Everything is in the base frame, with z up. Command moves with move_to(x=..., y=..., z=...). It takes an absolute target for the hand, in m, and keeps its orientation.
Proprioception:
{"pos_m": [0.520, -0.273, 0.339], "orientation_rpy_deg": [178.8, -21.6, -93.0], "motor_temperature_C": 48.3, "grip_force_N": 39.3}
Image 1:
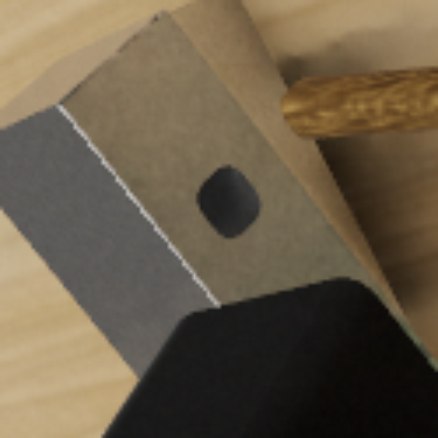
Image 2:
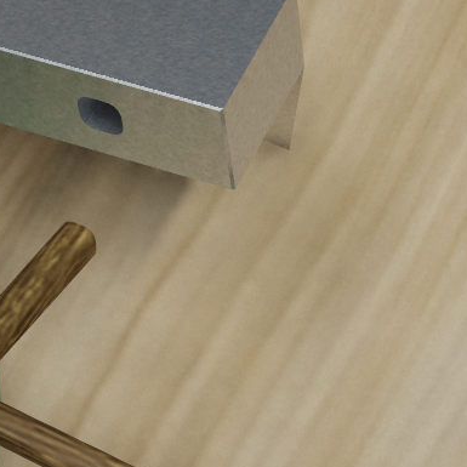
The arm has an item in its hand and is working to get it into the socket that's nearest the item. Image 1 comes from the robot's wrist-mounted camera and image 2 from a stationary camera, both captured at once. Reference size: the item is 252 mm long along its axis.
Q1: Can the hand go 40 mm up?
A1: move_to(x=0.520, y=-0.273, z=0.379)
